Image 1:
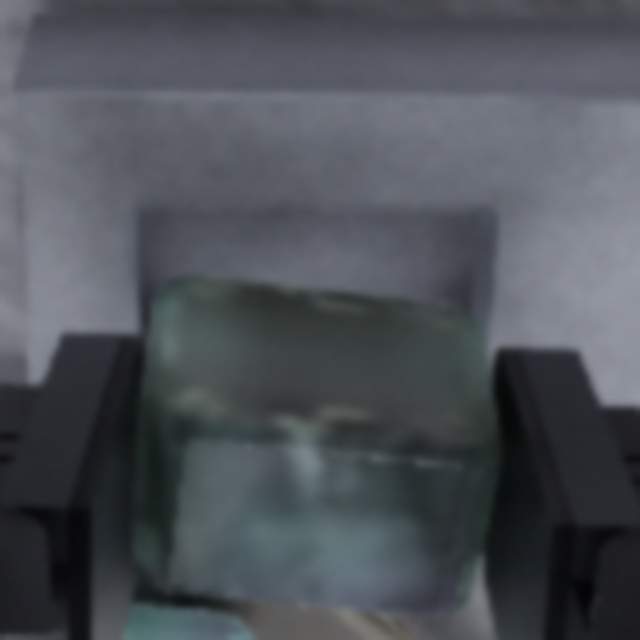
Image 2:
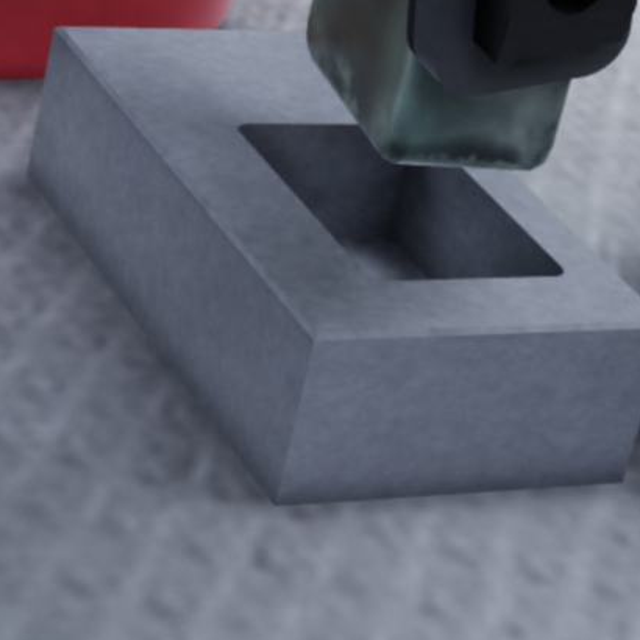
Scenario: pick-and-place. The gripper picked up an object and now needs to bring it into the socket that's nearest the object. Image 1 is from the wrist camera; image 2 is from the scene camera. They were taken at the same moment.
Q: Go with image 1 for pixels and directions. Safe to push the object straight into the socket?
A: Not yet. Turn the object 7° counterclockwise, as seen from its tail end. Then slide it straight in.
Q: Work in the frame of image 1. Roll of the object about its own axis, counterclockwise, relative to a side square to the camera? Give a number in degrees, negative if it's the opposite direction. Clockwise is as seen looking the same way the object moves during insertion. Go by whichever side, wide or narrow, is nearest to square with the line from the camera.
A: -9
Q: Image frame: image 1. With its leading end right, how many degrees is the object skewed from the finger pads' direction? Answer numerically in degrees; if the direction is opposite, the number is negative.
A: -1
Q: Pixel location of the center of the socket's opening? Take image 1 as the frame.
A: (310, 309)
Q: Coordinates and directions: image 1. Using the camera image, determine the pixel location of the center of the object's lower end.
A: (308, 364)
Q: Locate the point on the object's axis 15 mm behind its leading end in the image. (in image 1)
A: (310, 456)
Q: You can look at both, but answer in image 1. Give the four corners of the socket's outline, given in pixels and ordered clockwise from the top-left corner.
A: (124, 201), (500, 205), (483, 410), (130, 408)
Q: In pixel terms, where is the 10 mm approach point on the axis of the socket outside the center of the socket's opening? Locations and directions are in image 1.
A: (312, 363)
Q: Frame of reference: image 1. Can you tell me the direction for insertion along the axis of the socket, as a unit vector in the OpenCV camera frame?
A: [-0.01, -0.47, 0.88]
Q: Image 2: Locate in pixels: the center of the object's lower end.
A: (418, 114)
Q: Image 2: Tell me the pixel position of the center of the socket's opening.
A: (397, 197)
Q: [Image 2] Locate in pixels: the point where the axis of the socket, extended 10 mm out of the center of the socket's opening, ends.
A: (417, 116)
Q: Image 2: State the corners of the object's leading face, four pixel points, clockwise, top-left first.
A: (299, 52), (449, 63), (544, 180), (384, 171)
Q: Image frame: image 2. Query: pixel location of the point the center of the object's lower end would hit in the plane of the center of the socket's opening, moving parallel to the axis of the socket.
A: (397, 199)
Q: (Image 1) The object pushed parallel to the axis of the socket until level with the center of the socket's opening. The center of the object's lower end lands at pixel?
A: (306, 308)
